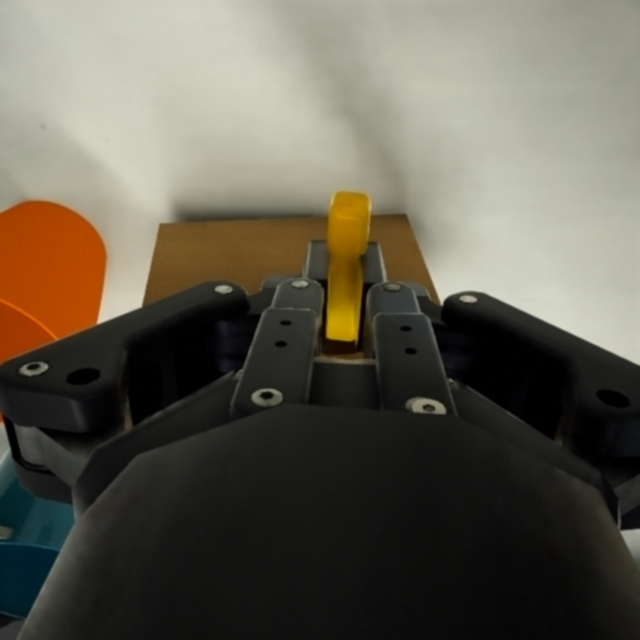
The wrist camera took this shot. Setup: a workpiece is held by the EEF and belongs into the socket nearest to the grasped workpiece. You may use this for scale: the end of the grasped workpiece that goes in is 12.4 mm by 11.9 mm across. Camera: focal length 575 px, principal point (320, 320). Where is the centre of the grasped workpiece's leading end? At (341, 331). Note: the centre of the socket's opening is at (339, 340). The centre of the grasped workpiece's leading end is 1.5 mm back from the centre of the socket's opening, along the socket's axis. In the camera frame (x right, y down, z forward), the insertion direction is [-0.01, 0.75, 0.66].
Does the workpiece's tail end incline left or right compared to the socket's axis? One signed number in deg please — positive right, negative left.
1

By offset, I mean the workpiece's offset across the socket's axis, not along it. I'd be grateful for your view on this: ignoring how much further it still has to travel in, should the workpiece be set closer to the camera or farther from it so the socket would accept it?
closer

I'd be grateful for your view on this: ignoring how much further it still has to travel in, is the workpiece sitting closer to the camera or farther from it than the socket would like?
farther

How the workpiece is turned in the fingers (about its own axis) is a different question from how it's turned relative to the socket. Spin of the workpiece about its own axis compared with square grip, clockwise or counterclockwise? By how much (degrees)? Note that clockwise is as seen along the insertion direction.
5 degrees clockwise

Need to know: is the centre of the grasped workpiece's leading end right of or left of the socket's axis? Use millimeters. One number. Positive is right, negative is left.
0.5

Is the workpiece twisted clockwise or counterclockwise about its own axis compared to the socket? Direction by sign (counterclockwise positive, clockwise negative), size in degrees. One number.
-13

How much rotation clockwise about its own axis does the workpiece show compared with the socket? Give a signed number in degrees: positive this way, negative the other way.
13

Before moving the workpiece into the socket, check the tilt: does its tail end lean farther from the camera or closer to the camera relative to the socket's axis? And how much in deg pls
1 degree closer
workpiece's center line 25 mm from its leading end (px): (345, 276)
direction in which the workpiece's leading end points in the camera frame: [-0.02, 0.73, 0.68]
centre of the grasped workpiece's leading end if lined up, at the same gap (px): (339, 337)
